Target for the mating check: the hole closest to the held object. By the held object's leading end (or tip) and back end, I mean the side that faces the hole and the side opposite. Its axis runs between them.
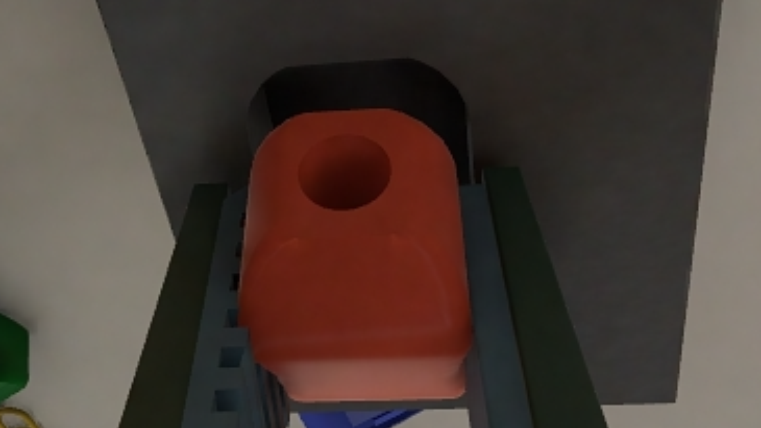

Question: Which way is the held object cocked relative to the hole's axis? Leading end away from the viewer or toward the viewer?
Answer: Toward
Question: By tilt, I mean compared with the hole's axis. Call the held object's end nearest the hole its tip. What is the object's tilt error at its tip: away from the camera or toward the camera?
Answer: The tip is off by 6° toward the camera.
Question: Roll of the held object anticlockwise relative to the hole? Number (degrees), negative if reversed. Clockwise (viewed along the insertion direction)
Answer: -1
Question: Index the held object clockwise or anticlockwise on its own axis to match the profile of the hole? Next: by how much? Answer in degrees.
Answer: 1° anticlockwise
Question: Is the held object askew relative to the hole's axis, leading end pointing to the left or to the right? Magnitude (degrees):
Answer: 1° left
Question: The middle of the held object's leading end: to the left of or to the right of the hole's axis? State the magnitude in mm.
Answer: 0.6 mm left
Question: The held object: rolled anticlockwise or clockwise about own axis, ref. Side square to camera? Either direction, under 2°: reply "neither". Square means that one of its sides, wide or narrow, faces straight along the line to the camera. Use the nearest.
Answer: Anticlockwise
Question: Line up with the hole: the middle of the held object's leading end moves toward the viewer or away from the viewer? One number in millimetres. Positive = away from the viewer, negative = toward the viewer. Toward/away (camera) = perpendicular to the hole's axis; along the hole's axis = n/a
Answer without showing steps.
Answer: -0.5
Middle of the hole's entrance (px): (368, 199)
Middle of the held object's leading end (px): (361, 223)
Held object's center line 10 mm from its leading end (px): (362, 314)
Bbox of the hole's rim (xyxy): [246, 58, 480, 315]
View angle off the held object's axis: 55°
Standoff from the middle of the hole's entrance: 2.8 mm
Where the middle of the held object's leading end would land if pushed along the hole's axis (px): (362, 202)
